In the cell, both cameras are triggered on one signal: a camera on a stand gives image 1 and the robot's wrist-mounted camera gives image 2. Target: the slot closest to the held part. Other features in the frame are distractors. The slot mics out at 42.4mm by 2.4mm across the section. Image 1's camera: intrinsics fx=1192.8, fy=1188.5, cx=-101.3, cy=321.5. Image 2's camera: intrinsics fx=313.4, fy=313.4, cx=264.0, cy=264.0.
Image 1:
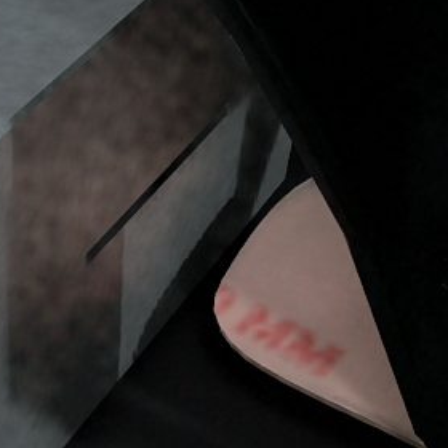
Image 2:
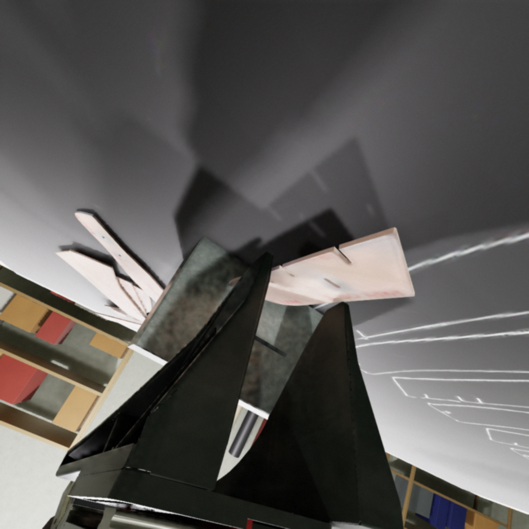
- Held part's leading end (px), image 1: (245, 245)
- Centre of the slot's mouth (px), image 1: (161, 179)
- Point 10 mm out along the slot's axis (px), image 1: (226, 202)
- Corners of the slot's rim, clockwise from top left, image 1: (228, 101), (226, 115), (84, 267), (85, 254)
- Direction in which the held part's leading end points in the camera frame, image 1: [-0.77, -0.36, 0.53]
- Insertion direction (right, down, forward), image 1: [-0.80, -0.38, 0.47]
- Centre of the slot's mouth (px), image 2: (256, 338)
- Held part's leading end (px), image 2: (256, 295)
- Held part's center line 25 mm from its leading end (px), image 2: (278, 290)
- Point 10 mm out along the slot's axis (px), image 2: (264, 337)
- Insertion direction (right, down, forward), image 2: [-0.44, 0.25, 0.86]
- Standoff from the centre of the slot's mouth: 8.9 mm
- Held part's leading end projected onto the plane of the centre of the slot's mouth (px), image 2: (250, 298)
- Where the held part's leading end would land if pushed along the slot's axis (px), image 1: (193, 225)
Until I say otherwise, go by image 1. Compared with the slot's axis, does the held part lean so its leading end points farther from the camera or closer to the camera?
Farther
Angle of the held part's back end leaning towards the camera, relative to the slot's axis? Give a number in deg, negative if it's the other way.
4
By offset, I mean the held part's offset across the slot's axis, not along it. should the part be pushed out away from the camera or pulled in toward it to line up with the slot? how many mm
pulled in toward the camera, 22.6 mm
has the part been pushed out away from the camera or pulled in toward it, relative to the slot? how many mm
pushed out away from the camera, 22.6 mm
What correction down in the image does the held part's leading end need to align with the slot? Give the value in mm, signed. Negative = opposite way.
-4.8
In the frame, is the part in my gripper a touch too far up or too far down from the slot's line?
down
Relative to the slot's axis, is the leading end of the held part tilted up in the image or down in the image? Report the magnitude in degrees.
1 degree down
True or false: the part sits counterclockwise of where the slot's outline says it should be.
True.
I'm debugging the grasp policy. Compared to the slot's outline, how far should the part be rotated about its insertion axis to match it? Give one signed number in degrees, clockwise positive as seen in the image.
14°
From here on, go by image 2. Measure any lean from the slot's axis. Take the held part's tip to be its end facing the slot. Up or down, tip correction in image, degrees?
Down 4°
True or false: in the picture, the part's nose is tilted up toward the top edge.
True
